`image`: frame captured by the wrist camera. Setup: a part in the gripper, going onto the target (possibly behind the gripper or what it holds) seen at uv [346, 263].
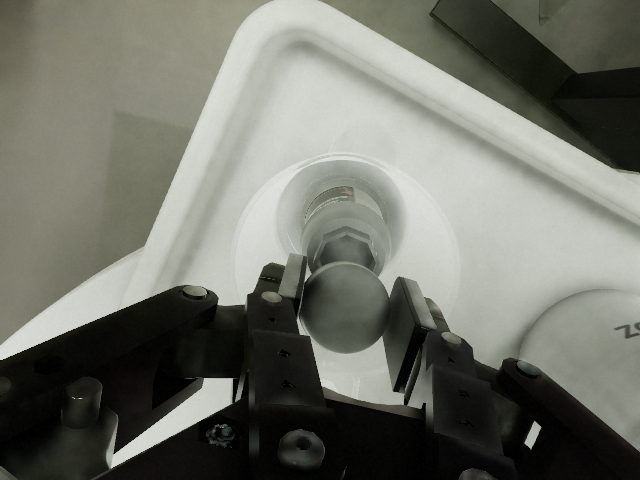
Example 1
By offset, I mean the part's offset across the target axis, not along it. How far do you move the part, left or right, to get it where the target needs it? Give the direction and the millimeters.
1.9 mm right
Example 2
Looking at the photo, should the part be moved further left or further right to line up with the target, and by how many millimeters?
Further right, 1.9 mm
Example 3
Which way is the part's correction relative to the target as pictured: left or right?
Right
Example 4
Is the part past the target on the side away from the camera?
Yes
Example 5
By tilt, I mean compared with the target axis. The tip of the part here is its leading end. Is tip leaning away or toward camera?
away
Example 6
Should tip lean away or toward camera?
toward
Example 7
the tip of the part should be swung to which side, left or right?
right
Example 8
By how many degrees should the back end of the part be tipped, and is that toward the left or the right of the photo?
6°, toward the left.
